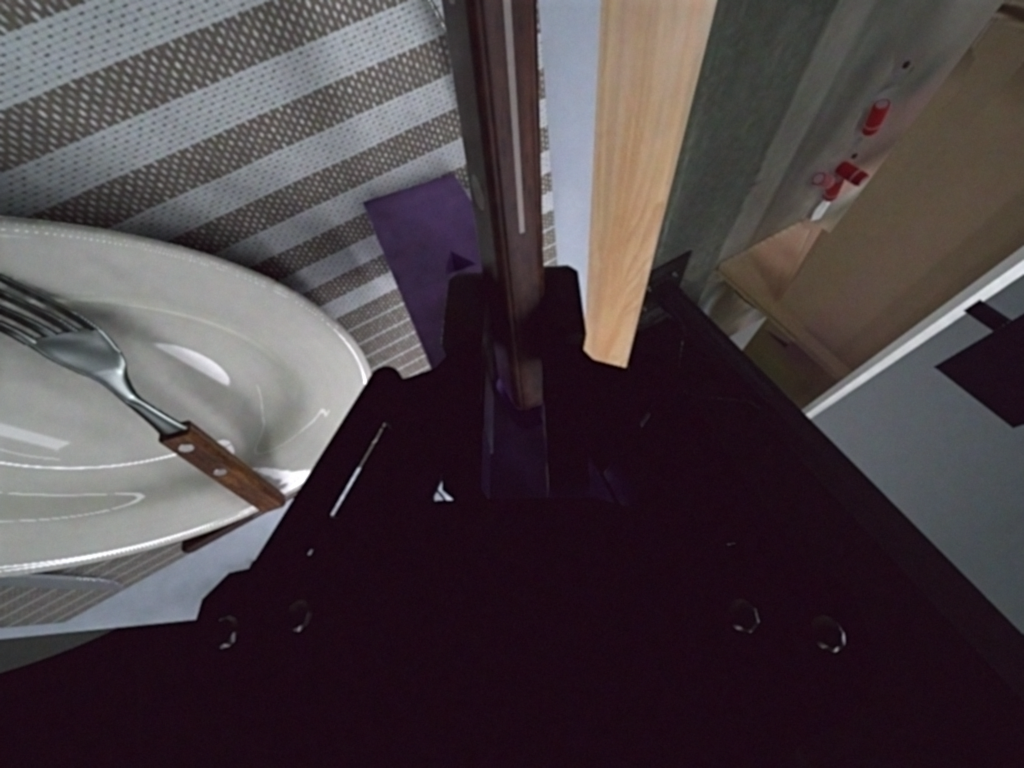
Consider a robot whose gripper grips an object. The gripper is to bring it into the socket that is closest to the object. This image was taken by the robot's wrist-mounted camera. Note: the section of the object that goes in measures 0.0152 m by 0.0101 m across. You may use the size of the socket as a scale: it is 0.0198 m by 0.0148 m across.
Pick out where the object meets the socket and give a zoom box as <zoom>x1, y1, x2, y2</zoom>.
<zoom>390, 220, 660, 490</zoom>
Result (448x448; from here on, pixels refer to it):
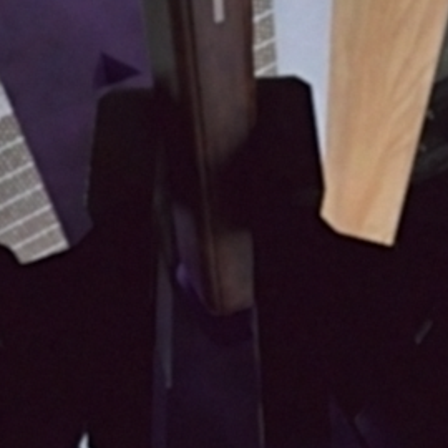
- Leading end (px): (220,285)
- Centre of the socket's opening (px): (229,290)
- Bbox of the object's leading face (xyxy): [187, 253, 254, 320]
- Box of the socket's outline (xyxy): [177, 240, 283, 345]
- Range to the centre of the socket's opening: 11.6 cm
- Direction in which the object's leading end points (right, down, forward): [0.07, 0.61, 0.79]
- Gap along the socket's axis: 2.5 mm
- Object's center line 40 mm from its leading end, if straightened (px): (213,130)
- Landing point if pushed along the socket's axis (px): (220,292)
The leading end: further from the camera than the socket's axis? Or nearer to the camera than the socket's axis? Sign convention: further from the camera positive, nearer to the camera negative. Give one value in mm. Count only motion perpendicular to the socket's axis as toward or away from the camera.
-0.3
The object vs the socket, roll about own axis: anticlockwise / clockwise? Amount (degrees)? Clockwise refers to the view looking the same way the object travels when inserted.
0 deg
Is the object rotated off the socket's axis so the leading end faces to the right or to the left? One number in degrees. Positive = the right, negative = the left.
2
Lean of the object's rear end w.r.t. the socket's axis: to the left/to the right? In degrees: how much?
Left, 2 deg
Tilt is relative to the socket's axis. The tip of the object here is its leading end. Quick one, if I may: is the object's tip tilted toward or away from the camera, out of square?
Toward
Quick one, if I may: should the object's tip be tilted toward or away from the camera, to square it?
Away
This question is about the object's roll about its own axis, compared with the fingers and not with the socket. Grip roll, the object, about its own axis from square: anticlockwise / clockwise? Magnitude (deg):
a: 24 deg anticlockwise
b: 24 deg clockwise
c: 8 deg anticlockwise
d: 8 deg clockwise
a
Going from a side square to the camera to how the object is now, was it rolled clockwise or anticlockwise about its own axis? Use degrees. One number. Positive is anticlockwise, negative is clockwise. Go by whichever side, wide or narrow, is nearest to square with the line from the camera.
21
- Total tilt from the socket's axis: 9 deg
